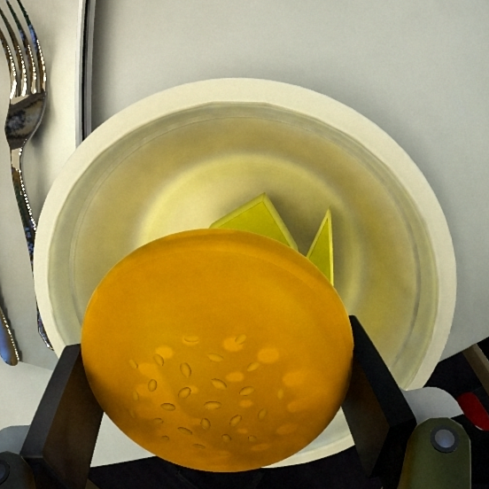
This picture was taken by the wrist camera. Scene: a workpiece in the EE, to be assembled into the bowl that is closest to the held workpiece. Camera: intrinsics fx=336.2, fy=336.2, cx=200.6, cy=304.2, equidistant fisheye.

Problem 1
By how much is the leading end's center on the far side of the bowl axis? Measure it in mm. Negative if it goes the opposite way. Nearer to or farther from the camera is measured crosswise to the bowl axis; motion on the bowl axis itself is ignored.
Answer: -6.7
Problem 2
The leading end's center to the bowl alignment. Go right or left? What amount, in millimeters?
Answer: right, 2.0 mm
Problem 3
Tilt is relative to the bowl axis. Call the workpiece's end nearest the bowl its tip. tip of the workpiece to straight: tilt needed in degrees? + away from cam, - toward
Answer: -5.7°
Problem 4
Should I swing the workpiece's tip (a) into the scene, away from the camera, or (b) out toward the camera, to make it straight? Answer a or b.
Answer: b
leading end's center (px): (214, 359)
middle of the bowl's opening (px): (229, 331)
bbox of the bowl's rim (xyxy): [47, 105, 434, 459]
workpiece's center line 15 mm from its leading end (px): (202, 394)
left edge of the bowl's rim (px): (46, 278)
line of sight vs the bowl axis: 33.5°
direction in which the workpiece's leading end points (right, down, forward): [0.20, -0.38, 0.90]
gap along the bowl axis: 25.0 mm
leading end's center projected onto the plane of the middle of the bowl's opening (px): (228, 312)
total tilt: 5.7°
